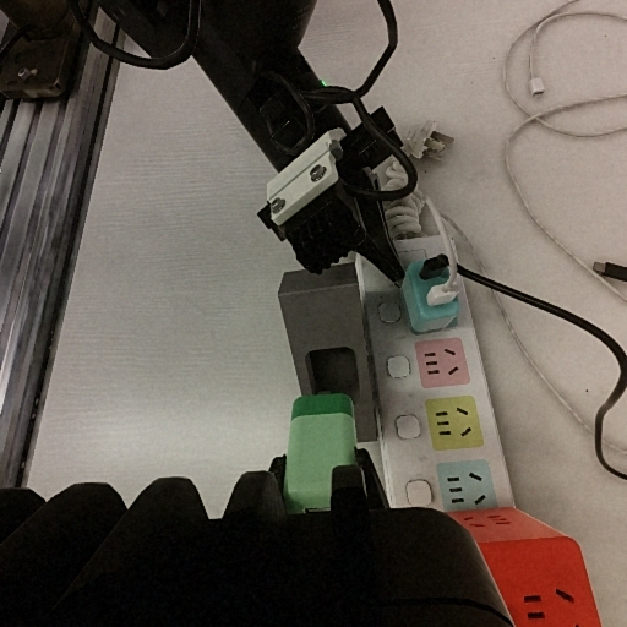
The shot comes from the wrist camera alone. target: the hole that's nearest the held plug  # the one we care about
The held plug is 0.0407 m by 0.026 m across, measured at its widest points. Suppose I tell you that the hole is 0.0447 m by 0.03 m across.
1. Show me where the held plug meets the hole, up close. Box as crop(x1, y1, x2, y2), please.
crop(180, 160, 560, 540)
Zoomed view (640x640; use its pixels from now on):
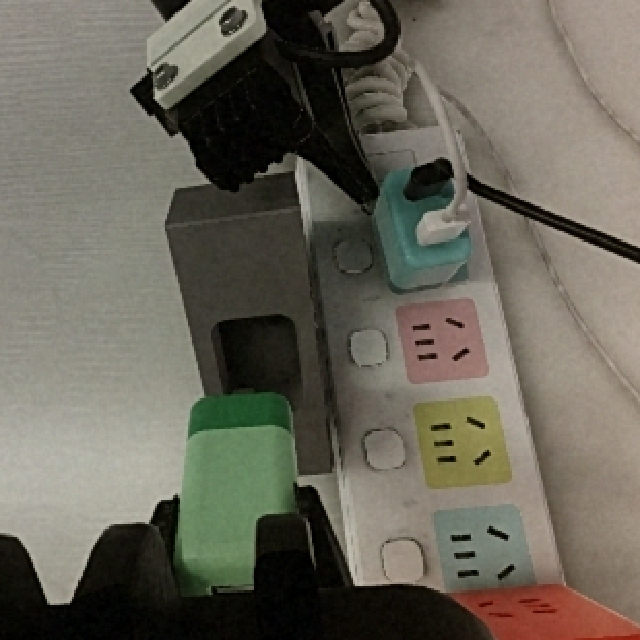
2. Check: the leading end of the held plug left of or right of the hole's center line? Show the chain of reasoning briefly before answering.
Leading end at (245, 407), hole at (259, 368)
Gap along the axis ≈ 37.8 mm
Pushed straight in, it lands at (246, 332)
Its miss has a component of 12.2 px left
Scale that way ≈ 2.81 px/mm
Offset = 12.2 / 2.81 = 4.3 mm
Answer: left
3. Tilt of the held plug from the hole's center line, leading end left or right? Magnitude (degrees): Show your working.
Leading end at (245, 407)
50 mm back along its center line: (246, 567)
If it were straight, that would be at (243, 565)
The difference has a component of 3.2 px right
At about 4.59 px/mm, that's 3.2 / 4.59 = 0.7 mm
Its rear end leans asin(0.7 / 50) = 1° that way, so its leading end points left
Answer: 1° left
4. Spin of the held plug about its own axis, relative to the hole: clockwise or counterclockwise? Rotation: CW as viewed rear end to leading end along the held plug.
clockwise
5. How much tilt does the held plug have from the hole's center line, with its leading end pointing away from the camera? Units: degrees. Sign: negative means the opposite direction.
0
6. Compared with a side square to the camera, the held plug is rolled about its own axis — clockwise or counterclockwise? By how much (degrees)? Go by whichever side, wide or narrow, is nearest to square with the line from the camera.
6° counterclockwise
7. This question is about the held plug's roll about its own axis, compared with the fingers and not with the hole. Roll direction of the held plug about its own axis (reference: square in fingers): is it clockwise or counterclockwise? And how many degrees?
0°
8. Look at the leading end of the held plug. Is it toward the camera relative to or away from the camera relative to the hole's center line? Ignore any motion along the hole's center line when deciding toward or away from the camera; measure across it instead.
toward
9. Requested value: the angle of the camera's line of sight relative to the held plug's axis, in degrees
43
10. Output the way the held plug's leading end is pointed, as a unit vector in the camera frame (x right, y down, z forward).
[0.03, -0.48, 0.88]
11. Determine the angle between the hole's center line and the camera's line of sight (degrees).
39
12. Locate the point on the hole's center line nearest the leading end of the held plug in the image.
(260, 446)
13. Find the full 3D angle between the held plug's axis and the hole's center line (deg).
1
